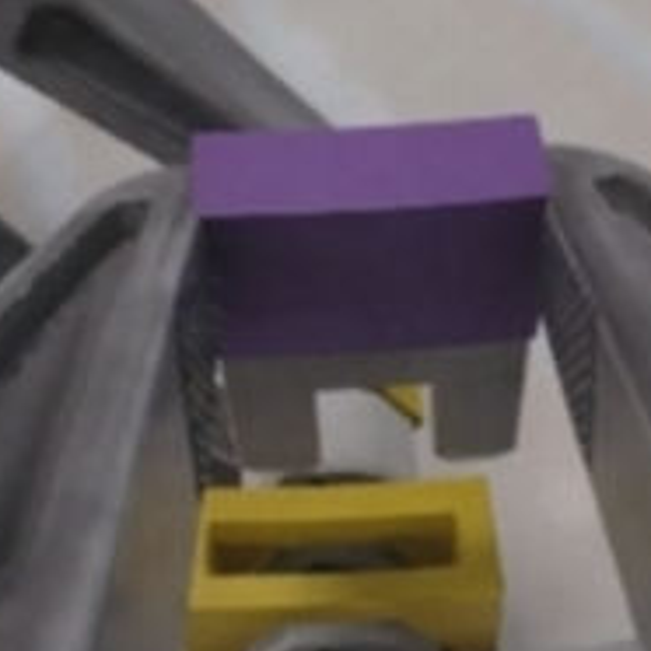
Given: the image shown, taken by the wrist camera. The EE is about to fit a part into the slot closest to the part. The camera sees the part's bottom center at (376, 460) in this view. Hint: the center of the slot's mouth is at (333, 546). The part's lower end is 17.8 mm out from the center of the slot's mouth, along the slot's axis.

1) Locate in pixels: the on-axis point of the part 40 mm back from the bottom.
(369, 188)
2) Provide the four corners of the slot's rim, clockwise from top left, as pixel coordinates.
(207, 523), (456, 512), (463, 563), (206, 574)
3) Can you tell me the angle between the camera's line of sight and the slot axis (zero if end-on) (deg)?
29 degrees
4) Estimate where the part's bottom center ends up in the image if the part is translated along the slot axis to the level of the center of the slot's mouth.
(380, 548)
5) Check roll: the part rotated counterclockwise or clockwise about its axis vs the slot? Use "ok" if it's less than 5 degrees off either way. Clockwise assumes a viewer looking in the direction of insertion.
ok
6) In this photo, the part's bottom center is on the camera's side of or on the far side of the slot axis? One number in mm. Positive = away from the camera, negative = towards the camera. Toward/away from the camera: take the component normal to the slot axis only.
-1
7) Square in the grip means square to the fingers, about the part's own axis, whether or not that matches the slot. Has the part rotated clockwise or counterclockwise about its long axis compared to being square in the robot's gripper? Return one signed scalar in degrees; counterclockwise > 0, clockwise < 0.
1
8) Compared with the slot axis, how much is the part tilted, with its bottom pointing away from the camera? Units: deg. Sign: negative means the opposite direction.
4
